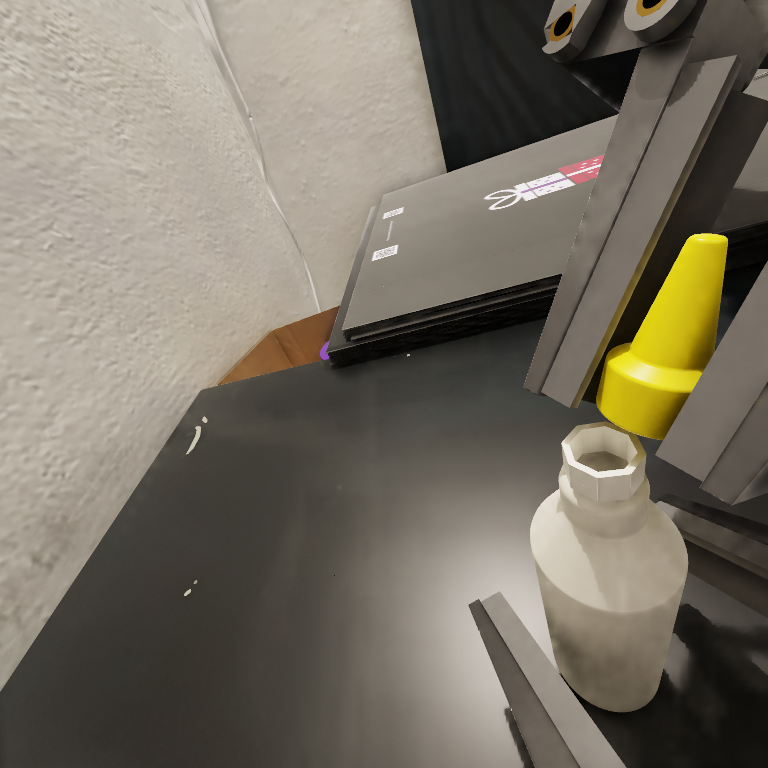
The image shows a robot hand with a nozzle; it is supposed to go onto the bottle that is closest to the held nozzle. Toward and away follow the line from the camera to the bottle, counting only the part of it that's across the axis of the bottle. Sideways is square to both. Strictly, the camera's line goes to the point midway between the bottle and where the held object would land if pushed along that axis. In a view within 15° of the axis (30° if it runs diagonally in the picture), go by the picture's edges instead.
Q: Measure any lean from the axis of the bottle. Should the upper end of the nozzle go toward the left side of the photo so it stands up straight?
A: Yes
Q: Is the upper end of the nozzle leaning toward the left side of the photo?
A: No
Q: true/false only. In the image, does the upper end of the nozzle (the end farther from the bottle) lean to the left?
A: false
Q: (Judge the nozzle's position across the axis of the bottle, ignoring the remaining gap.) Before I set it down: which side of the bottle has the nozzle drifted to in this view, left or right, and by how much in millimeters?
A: Right, 8 millimeters
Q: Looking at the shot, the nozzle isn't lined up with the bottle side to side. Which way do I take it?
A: Left
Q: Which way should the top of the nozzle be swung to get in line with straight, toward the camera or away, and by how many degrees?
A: Toward the camera, 12.9°
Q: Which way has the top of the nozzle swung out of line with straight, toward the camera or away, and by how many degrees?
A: Away from the camera, 12.9°
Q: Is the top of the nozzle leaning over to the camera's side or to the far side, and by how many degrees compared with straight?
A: To the far side, 12.9 degrees.
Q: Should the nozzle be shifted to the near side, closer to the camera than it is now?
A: Yes
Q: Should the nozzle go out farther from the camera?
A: No
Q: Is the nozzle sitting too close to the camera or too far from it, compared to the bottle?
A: Too far
